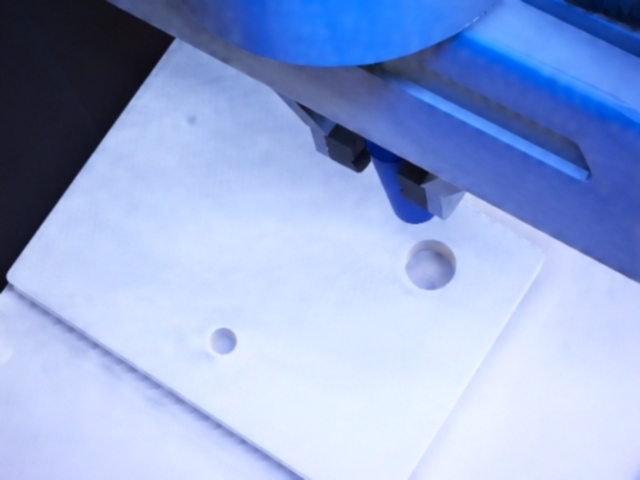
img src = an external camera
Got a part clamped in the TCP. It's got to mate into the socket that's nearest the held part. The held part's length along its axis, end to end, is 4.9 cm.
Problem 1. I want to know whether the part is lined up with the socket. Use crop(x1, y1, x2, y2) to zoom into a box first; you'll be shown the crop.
crop(300, 120, 510, 330)
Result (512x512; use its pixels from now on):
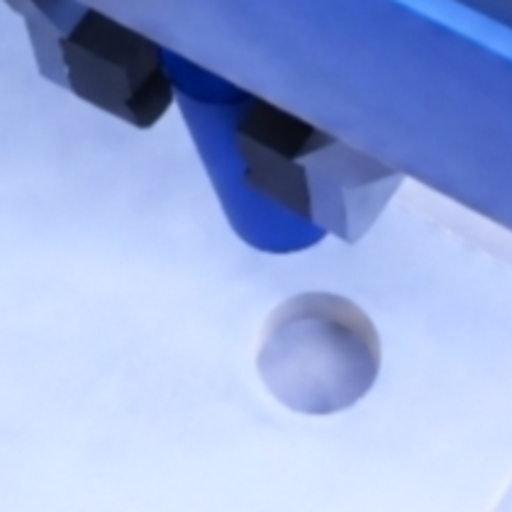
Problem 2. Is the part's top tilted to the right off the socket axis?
no
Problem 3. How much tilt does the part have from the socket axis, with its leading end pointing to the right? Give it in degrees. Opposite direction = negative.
+9
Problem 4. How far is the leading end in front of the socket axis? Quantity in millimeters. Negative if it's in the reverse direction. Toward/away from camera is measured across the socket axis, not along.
-10
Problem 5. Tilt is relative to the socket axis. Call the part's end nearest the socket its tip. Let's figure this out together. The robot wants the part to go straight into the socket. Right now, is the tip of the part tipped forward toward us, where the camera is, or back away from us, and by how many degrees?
Forward toward us, 4 degrees.
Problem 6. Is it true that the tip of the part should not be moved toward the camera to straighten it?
Yes
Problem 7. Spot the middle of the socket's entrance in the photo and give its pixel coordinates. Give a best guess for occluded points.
(316, 353)
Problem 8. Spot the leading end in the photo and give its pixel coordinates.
(284, 197)
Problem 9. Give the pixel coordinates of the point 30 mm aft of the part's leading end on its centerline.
(248, 105)
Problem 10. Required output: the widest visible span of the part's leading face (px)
123 px
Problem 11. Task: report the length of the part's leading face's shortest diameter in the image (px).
112 px
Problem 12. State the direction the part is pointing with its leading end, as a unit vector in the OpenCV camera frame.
[0.20, 0.34, 0.92]
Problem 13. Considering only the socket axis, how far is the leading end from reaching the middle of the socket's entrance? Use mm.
Unclear when looking along the axis: roughly 29 to 81 mm. A side view would settle it.
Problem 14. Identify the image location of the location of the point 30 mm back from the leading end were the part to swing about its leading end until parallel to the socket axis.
(286, 123)
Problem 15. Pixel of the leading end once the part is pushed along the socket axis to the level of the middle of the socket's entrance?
(282, 282)
